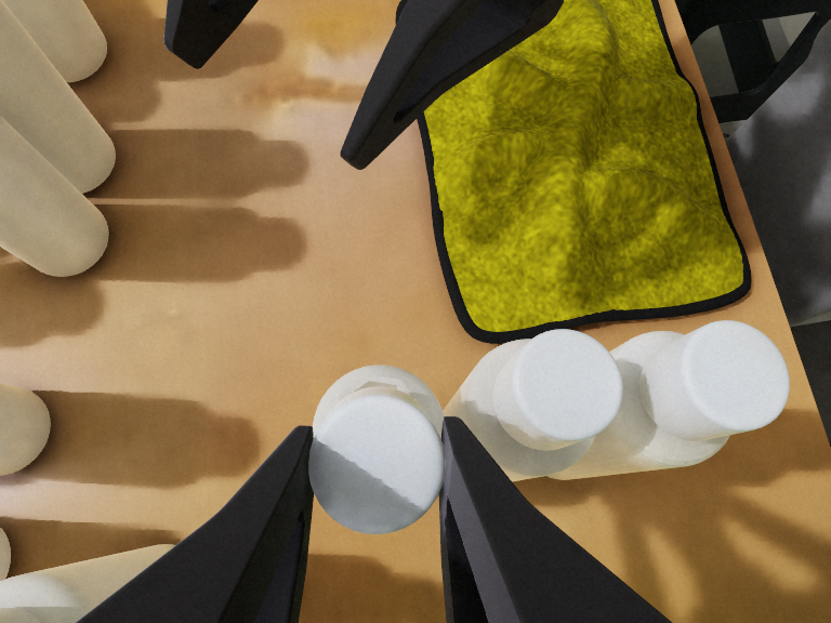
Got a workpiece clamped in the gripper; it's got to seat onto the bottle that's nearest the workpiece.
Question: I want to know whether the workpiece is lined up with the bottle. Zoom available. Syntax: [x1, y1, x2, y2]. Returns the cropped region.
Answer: [280, 340, 520, 580]
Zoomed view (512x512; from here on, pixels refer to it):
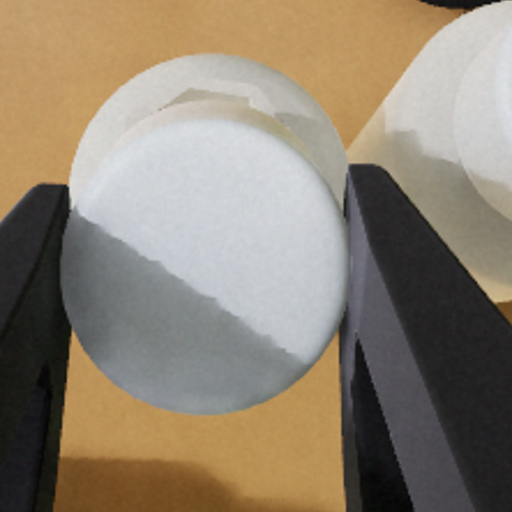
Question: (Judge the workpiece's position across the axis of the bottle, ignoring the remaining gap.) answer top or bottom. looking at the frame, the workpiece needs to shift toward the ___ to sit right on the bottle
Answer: top
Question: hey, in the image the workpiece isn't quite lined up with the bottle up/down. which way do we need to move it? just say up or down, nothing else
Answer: up
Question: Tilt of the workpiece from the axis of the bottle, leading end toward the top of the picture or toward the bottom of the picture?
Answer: Up
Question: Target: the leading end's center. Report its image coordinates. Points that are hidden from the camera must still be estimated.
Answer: [209, 224]
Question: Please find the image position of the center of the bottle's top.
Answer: [208, 166]
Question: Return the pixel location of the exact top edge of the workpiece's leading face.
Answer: [211, 99]
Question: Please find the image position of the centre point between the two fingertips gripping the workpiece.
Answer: [207, 225]
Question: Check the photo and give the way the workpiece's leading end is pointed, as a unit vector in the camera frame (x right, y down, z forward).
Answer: [-0.05, 0.06, 1.00]
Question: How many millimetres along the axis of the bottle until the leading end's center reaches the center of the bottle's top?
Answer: Hard to tell from nearly end-on: about 0 to 13 mm. A look from the side would help.
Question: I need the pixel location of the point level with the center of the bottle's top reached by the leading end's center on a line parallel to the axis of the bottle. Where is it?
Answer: [209, 226]
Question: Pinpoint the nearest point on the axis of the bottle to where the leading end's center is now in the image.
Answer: [208, 162]
